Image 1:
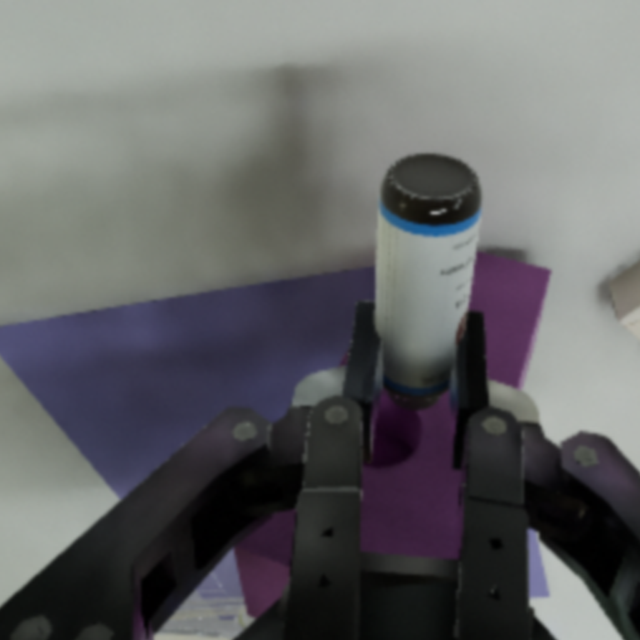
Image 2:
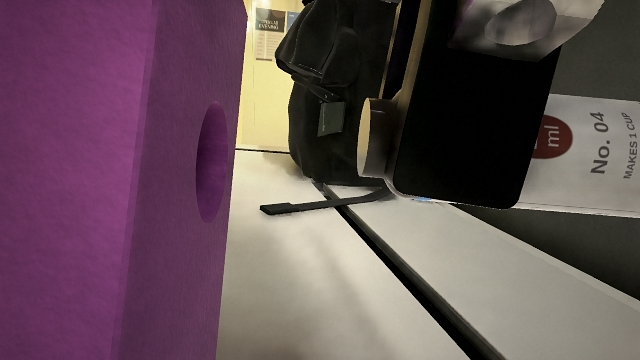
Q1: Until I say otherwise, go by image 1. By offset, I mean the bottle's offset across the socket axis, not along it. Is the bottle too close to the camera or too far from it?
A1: Too close
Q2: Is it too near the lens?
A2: Yes
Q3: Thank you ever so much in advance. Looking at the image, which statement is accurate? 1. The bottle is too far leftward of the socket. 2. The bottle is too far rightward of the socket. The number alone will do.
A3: 2
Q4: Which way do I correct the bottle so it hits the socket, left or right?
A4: left
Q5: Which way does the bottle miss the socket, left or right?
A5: right
